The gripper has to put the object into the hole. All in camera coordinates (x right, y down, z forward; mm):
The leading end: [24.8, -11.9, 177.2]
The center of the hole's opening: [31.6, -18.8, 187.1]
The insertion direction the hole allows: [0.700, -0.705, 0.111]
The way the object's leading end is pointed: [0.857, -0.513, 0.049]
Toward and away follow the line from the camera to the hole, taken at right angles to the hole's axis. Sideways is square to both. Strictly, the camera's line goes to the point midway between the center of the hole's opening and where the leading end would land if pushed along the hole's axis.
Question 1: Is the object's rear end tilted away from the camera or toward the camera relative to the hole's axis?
Away
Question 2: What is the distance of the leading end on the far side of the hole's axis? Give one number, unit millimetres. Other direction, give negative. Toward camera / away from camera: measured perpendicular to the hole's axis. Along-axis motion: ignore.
-8.7
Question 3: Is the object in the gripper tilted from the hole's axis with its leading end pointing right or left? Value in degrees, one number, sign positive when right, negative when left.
14
